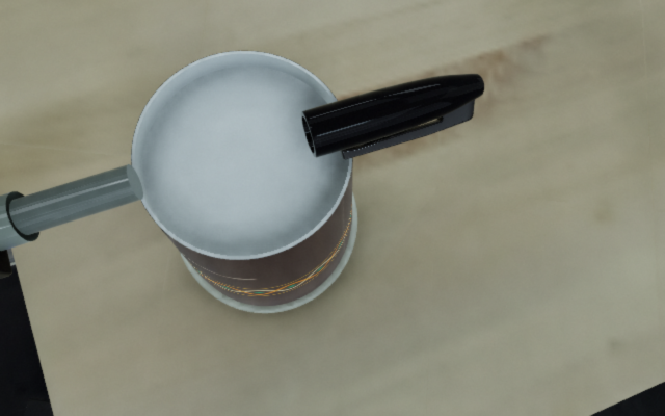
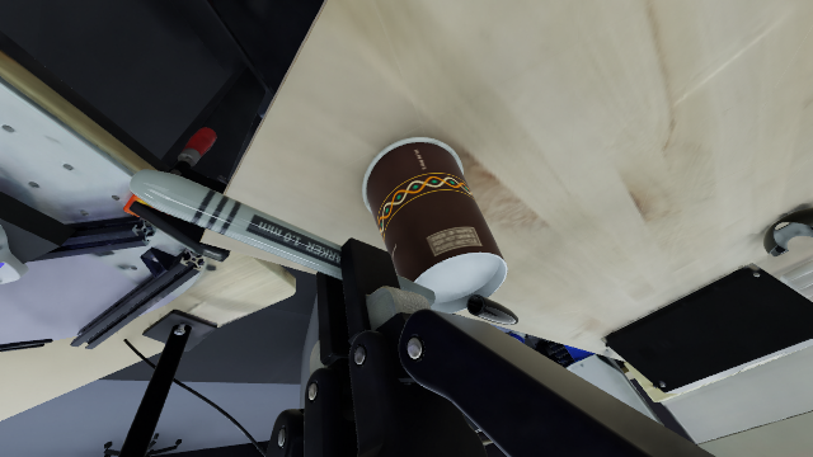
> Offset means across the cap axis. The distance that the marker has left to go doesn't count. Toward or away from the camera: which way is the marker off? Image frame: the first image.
Toward the camera
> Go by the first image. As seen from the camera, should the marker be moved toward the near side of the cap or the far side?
far
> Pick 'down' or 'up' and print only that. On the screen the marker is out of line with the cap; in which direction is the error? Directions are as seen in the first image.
up
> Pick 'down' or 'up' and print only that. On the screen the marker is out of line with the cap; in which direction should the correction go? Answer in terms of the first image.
down
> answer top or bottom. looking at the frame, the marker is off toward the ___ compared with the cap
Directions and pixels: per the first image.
top
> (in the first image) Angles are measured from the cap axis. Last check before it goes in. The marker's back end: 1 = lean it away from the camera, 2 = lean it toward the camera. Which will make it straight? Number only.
2
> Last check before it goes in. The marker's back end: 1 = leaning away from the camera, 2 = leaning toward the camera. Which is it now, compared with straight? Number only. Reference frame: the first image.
1
